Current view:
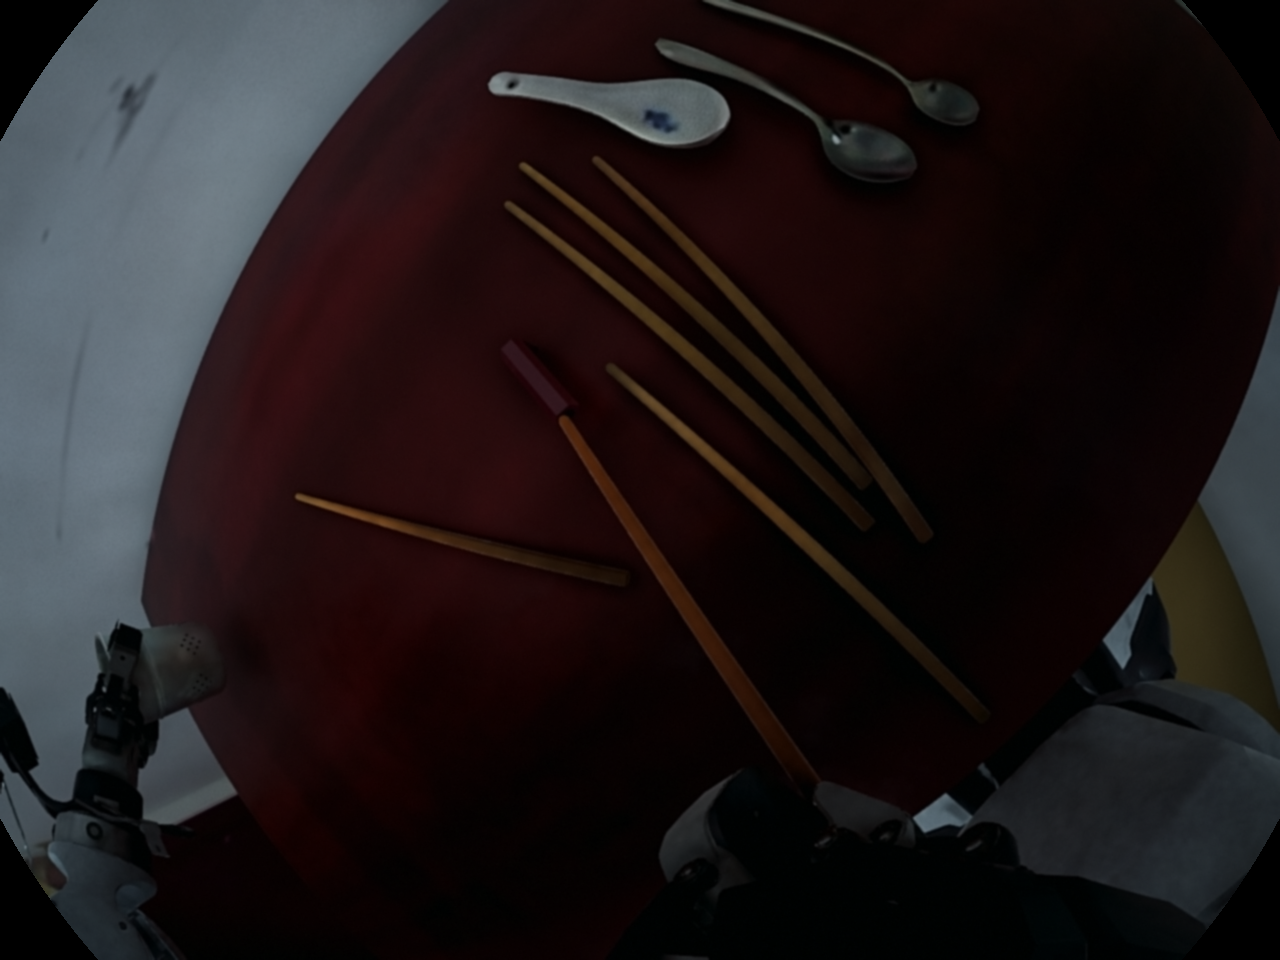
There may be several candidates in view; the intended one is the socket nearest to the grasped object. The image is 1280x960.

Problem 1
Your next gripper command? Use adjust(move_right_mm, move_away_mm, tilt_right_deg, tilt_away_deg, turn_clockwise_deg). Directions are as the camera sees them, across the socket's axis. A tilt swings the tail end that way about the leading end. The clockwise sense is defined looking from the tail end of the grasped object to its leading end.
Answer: adjust(2.4, 4.4, 6, 6, 0)
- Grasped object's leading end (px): (562, 418)
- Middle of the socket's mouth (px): (568, 415)
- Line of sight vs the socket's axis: 57.4°
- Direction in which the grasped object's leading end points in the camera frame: [-0.51, -0.73, 0.46]
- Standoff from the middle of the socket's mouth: 2 mm
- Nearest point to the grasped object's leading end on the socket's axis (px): (570, 418)
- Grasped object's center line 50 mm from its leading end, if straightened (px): (639, 509)
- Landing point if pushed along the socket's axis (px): (559, 414)
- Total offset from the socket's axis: 5 mm
